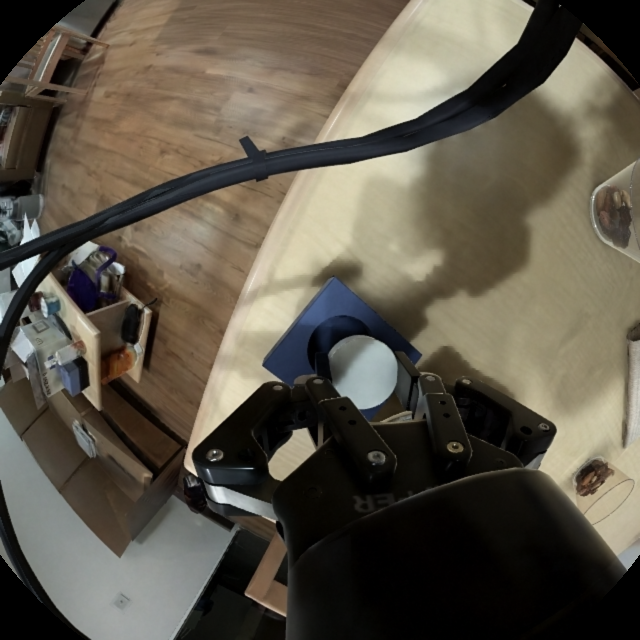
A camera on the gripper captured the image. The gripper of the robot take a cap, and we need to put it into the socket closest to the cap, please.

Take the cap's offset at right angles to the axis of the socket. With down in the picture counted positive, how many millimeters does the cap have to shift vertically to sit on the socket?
-11.8 mm

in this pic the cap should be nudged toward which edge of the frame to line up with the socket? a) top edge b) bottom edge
a
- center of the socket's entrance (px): (342,350)
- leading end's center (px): (358,369)
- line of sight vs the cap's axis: 15°
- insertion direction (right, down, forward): [-0.15, -0.07, 0.99]
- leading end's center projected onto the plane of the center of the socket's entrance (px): (356,367)
